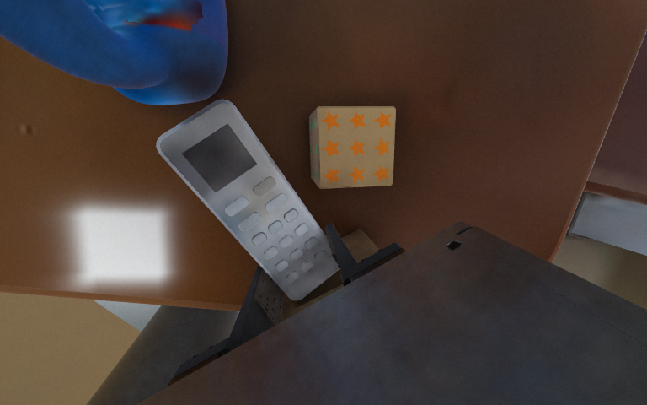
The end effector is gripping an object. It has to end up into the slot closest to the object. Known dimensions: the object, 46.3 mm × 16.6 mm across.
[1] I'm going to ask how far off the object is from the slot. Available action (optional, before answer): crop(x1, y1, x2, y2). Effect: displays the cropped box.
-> crop(120, 0, 460, 340)
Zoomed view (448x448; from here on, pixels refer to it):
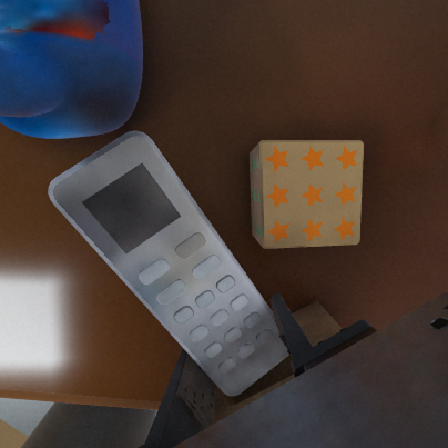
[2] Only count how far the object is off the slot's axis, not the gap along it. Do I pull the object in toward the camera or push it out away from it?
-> Pull it in toward the camera, 4 mm.
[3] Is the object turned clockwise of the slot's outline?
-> No.
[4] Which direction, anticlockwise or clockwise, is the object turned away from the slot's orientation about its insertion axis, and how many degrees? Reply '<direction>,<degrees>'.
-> anticlockwise,9
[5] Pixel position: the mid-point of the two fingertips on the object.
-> [242, 339]
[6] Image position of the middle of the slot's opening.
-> [264, 377]
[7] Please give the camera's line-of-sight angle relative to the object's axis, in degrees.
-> 51 deg
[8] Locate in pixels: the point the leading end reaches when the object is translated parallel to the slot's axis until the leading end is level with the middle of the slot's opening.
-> [264, 373]
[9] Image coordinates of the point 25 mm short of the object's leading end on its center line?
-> [238, 339]
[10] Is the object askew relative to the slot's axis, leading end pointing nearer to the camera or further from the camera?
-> further
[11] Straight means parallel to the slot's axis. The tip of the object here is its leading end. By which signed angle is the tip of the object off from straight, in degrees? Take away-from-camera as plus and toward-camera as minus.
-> +10°
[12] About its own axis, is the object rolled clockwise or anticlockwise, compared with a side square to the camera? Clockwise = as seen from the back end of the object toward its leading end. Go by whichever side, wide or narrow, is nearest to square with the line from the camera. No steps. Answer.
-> clockwise
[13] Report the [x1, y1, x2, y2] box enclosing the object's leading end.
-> [231, 343, 293, 396]
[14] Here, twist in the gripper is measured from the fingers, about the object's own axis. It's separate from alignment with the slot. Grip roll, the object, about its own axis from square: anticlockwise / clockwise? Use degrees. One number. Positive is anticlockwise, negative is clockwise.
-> 12
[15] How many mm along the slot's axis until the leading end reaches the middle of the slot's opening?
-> 3 mm
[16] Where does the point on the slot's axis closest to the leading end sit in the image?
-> [261, 372]
